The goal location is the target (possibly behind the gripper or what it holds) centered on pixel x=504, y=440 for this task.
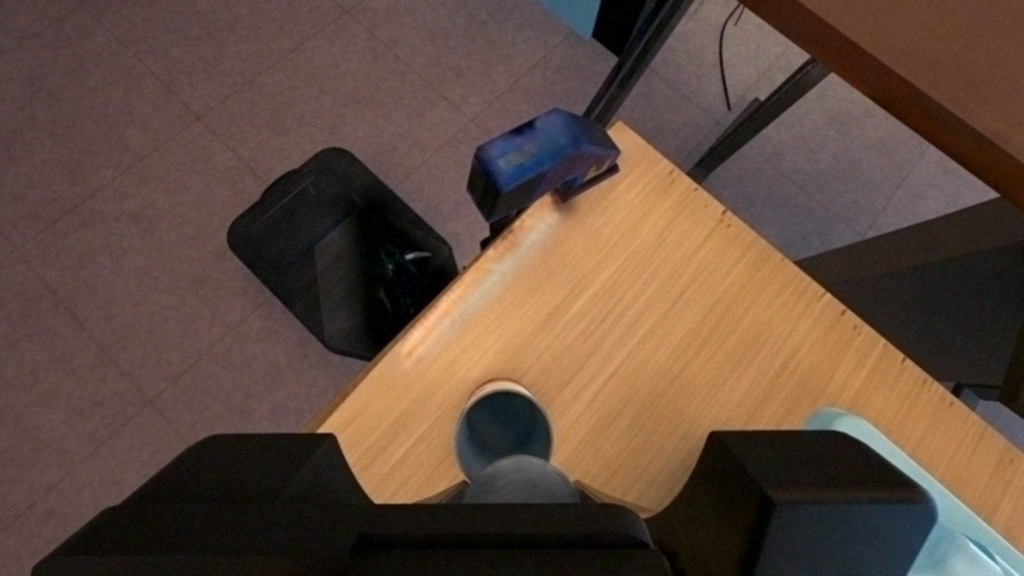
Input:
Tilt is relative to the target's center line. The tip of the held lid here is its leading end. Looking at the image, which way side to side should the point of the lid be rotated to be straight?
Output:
Left
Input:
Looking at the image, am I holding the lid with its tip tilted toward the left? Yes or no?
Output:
No
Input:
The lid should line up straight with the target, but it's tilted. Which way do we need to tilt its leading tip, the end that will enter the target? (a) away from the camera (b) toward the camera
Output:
a
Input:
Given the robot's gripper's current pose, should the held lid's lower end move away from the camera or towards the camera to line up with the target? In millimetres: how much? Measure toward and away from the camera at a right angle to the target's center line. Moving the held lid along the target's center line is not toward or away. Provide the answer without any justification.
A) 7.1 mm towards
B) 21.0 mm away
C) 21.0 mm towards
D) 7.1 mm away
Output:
C
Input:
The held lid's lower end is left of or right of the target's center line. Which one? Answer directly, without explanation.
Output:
right
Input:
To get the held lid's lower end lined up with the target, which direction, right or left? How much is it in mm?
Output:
left, 2.7 mm
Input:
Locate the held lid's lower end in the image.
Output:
(520, 503)
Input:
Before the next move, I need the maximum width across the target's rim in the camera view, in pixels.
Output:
101 px
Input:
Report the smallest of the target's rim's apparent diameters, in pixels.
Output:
94 px
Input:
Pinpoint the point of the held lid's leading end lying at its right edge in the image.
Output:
(572, 496)
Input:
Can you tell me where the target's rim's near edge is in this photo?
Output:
(496, 391)
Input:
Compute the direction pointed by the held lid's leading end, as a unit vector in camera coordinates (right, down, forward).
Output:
[0.01, -0.11, 0.99]
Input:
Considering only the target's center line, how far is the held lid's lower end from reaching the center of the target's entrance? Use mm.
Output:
Hard to tell when looking along the axis: about 7 to 24 mm. A side view would settle it.
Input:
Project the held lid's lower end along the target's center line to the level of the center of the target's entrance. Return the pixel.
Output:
(518, 490)
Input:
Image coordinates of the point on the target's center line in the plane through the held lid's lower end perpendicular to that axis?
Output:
(505, 448)
